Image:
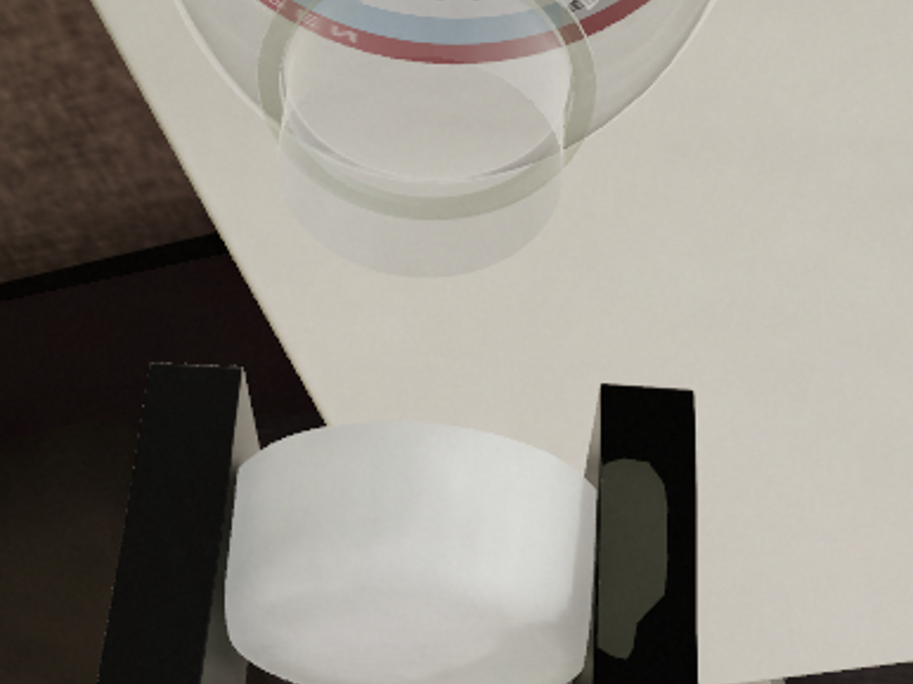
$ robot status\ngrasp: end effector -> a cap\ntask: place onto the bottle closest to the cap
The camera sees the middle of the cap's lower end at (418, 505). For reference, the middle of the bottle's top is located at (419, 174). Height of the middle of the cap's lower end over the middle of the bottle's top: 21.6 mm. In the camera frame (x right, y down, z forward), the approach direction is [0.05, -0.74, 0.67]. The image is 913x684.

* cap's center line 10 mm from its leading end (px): (408, 631)
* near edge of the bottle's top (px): (427, 54)
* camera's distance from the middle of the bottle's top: 13.0 cm
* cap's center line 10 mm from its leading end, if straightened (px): (411, 616)
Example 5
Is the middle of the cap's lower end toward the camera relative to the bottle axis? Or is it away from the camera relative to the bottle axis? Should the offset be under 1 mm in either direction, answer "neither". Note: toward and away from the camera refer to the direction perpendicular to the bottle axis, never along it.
away
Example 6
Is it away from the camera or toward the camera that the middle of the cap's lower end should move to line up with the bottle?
toward
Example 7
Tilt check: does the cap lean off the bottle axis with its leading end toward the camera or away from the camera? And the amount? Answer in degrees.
toward, 14°
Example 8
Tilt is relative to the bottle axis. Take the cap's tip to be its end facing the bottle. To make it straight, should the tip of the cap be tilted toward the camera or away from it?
The tip should be tilted 14° away from the camera.
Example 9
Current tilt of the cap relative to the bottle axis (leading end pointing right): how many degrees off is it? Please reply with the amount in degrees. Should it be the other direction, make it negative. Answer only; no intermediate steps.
1
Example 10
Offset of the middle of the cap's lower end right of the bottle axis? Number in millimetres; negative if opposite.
1.8
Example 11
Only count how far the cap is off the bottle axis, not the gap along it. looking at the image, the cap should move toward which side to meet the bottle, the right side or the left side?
the left side
